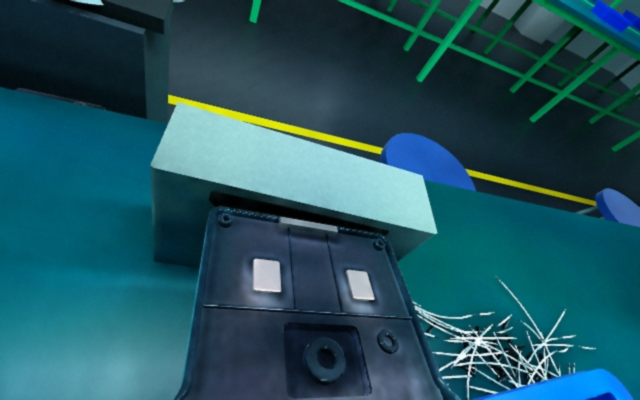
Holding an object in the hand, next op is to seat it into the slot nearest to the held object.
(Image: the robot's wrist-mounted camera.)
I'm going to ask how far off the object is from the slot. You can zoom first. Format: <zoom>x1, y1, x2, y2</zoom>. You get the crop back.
<zoom>110, 50, 460, 400</zoom>
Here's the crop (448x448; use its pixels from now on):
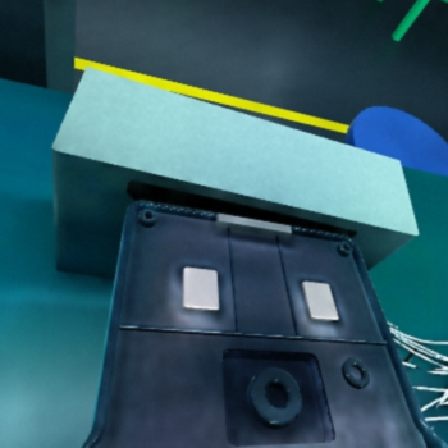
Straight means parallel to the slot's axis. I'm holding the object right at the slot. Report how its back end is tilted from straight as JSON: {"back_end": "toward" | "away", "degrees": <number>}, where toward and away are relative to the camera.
{"back_end": "toward", "degrees": 10.3}
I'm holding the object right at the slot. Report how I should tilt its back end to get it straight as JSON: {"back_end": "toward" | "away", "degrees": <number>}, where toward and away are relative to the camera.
{"back_end": "away", "degrees": 10.3}
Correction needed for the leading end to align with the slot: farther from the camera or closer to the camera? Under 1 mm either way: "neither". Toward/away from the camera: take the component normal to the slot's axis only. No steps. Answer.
closer
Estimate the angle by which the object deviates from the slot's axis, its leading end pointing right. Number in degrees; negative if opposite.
-7.4
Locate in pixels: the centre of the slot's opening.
(246, 220)
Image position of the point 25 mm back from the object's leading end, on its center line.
(254, 292)
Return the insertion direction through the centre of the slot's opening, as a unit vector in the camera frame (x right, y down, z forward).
[0.00, -0.80, 0.59]
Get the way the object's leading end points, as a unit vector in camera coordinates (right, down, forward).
[-0.14, -0.68, 0.72]
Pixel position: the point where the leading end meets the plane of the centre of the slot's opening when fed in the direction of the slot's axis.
(246, 223)
